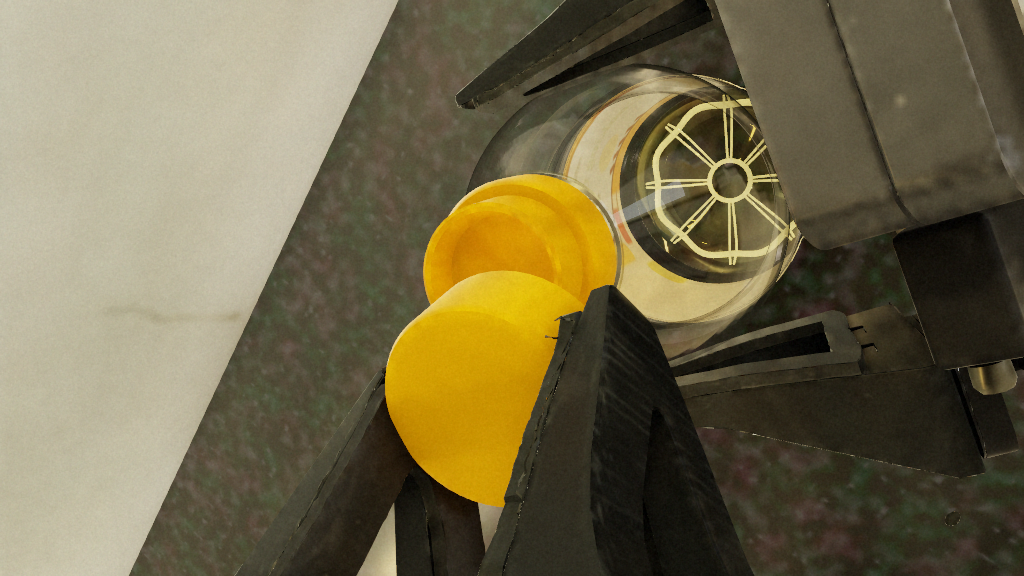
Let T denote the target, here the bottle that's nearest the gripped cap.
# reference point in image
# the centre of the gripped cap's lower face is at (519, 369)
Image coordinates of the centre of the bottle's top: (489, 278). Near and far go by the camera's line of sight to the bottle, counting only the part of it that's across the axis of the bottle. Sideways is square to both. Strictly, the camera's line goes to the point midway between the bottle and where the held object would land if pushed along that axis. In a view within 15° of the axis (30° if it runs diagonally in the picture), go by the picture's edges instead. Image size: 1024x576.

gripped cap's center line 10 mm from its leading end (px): (489, 403)
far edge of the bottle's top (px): (430, 310)
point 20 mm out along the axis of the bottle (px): (433, 300)
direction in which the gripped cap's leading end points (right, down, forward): [0.39, -0.36, 0.85]
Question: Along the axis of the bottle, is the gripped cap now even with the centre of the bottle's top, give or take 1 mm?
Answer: no
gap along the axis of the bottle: 21.1 mm
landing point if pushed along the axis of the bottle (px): (567, 336)
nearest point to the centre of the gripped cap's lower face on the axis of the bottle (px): (430, 301)
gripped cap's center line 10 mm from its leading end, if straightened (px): (490, 389)
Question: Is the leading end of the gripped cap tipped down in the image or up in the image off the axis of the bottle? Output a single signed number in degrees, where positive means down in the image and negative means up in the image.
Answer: -9
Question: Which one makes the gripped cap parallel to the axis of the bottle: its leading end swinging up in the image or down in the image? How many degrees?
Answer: down, 9°
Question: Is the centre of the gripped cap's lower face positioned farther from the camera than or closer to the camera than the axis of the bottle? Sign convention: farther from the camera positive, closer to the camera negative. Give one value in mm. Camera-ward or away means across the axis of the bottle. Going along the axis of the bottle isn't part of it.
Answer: -7.6
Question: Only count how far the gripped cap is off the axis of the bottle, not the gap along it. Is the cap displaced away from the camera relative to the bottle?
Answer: No
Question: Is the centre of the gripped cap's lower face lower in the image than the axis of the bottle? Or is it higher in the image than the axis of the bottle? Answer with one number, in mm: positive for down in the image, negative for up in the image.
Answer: 14.1
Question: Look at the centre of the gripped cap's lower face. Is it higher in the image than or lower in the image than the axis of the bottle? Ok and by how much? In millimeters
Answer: lower, 14.1 mm
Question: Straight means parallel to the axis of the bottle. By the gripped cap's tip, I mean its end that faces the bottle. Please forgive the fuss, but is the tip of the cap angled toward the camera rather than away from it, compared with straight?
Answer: Yes
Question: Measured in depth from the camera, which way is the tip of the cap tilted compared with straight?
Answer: Toward the camera
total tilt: 12°
